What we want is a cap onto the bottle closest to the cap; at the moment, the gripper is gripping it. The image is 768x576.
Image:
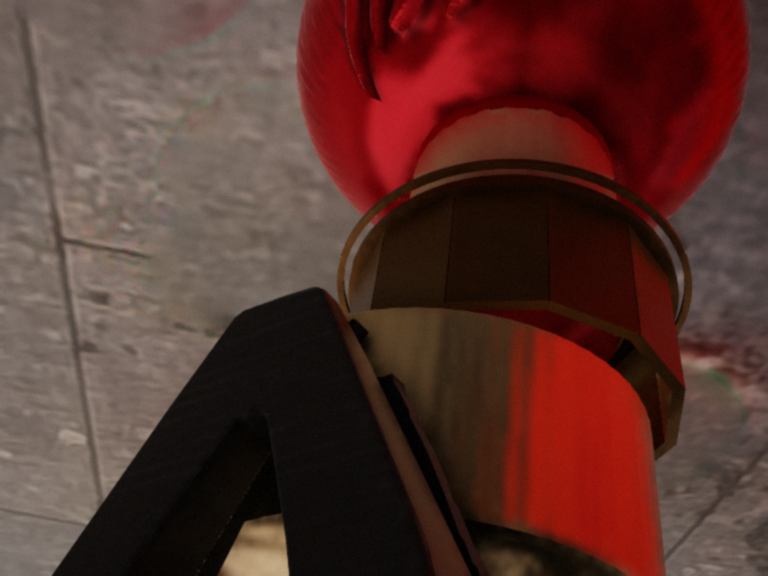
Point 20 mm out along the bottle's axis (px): (500, 571)
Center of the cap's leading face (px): (443, 428)
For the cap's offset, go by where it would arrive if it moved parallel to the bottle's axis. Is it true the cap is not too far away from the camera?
Yes
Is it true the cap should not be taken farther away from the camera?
No
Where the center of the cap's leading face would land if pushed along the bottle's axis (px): (445, 407)
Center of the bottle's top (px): (505, 416)
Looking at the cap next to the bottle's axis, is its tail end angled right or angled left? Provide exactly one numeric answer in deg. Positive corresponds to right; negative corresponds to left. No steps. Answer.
-1.1
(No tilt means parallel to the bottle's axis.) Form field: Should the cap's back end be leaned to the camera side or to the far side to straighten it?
The back end should be leaned 4.3° to the camera side.
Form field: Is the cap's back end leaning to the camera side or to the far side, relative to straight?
The back end leans 4.3° to the far side.
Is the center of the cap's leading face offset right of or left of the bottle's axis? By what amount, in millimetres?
Left, 7.3 mm
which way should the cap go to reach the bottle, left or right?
right
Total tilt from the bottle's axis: 4.5 degrees
